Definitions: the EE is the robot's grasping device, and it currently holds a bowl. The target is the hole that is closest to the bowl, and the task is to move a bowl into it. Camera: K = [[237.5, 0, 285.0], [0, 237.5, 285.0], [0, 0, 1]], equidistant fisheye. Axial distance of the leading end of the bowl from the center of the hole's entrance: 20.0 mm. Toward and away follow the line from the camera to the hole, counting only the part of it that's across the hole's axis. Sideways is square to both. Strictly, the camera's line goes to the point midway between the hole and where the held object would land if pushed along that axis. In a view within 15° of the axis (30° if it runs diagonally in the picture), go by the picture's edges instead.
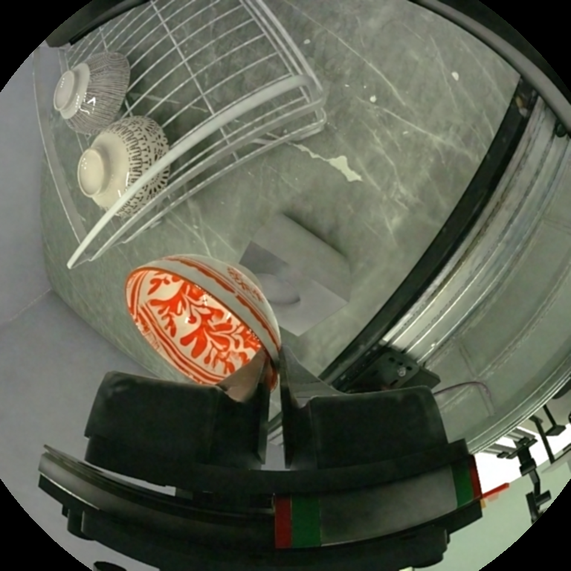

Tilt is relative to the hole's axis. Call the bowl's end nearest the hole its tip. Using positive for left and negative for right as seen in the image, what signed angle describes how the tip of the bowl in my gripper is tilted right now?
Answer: -5°
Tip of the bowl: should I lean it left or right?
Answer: Left.
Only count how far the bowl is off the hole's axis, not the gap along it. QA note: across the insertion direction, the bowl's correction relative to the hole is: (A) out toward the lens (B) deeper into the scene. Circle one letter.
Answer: B
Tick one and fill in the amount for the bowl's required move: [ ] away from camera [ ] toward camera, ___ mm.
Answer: Away from camera, 15 mm
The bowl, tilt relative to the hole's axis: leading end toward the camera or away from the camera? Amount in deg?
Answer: away, 9°
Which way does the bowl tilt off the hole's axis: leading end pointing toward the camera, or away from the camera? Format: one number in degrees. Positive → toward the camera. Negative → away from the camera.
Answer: -9
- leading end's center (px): (236, 286)
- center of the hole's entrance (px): (271, 295)
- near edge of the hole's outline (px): (282, 279)
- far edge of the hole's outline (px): (262, 308)
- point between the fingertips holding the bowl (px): (274, 341)
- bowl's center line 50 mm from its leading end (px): (201, 331)
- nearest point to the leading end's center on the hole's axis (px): (263, 312)
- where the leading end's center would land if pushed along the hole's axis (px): (246, 270)
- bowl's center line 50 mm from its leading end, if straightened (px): (205, 339)
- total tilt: 10°
